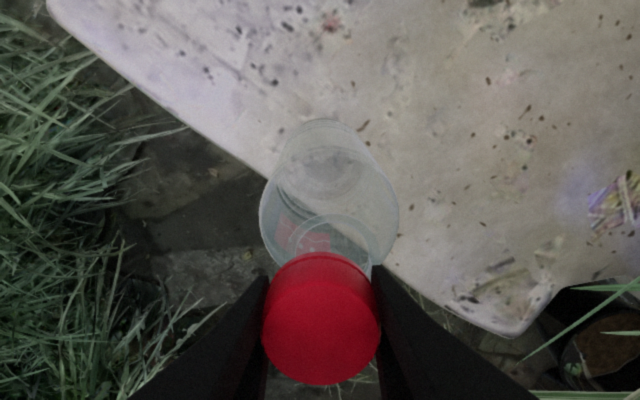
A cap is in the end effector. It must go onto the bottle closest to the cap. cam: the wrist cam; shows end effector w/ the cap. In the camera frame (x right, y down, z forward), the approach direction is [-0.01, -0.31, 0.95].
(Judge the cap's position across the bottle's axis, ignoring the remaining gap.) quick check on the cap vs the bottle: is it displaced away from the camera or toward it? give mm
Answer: away from the camera, 3.5 mm
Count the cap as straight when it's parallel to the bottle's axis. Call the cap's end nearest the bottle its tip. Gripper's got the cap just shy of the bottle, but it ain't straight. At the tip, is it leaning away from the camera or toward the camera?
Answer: Away
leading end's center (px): (320, 300)
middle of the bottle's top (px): (334, 283)
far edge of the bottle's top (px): (336, 318)
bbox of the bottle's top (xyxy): [294, 245, 375, 317]
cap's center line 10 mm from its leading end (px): (320, 319)
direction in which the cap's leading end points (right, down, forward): [0.01, -0.28, 0.96]
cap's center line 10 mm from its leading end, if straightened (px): (321, 320)
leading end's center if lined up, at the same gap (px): (335, 289)
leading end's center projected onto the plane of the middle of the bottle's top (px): (320, 294)
